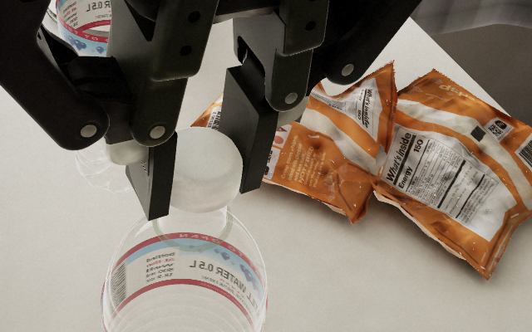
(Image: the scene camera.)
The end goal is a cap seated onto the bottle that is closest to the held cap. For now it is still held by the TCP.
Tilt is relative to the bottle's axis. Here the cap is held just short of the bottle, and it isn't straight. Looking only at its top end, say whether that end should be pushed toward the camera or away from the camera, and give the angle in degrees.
Away from the camera, 3°
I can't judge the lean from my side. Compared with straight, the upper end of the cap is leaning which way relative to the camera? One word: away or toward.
toward
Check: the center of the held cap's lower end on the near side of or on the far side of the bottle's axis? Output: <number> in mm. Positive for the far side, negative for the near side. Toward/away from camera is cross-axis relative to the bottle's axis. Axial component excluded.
2
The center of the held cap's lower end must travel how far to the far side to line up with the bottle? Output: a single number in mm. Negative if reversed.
-2
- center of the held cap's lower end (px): [196, 179]
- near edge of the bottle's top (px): [192, 225]
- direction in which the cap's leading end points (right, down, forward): [-0.15, 0.66, 0.74]
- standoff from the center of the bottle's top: 8 mm
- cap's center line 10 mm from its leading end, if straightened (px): [198, 157]
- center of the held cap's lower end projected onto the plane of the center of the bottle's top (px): [195, 195]
